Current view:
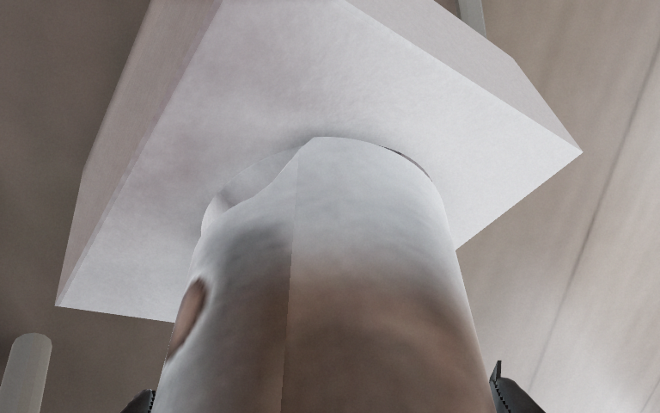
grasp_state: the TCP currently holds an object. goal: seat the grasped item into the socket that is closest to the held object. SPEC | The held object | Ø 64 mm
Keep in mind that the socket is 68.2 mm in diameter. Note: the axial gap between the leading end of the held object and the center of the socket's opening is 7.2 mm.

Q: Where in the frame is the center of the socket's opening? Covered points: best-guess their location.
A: (322, 230)

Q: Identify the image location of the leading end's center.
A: (325, 235)

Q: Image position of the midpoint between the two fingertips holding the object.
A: (325, 403)

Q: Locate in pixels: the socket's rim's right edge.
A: (436, 205)

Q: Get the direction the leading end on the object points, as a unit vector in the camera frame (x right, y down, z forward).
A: [0.00, -0.69, 0.72]

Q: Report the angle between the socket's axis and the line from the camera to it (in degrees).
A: 53°

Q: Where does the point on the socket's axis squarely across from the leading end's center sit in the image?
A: (326, 250)

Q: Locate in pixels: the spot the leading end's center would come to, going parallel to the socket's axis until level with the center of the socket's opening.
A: (320, 214)

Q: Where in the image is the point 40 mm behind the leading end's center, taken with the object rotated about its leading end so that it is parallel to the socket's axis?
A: (356, 381)

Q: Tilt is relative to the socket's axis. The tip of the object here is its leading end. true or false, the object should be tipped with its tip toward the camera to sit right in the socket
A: true

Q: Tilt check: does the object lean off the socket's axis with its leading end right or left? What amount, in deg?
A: right, 9°

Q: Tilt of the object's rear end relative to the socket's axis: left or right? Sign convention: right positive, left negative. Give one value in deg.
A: -9

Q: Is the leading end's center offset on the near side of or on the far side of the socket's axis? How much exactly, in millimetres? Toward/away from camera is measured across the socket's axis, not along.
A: near side, 7.4 mm

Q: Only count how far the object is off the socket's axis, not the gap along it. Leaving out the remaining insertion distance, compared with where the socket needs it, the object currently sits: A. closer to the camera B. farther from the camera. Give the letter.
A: A

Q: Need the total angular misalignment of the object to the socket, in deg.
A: 12°
